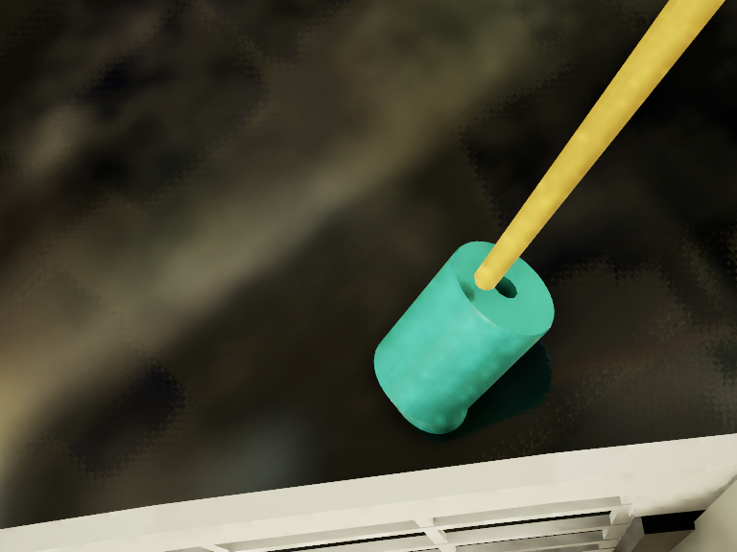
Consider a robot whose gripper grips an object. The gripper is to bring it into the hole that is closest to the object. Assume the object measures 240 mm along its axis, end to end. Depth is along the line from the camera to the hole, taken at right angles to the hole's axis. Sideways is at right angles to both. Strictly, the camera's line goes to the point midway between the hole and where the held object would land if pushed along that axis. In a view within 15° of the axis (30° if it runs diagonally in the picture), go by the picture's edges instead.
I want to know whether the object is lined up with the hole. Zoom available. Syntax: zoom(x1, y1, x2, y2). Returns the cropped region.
zoom(390, 190, 590, 390)
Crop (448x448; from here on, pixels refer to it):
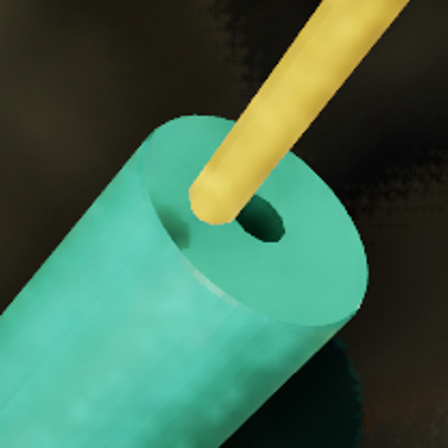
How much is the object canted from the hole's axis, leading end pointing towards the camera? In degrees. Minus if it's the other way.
-8.7
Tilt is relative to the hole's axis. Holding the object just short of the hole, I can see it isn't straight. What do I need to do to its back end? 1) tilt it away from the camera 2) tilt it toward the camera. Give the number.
1
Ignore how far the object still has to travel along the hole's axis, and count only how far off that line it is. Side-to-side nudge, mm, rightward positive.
4 mm
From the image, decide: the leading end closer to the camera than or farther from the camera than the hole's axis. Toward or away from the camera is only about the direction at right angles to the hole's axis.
closer
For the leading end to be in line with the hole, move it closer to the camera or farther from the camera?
farther
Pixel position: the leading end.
(208, 208)
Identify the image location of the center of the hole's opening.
(257, 216)
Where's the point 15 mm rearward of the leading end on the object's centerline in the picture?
(289, 101)
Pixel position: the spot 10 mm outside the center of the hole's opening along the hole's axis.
(321, 147)
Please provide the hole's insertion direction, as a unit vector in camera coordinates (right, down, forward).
[-0.46, 0.62, 0.64]
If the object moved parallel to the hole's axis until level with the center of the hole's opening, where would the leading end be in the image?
(185, 234)
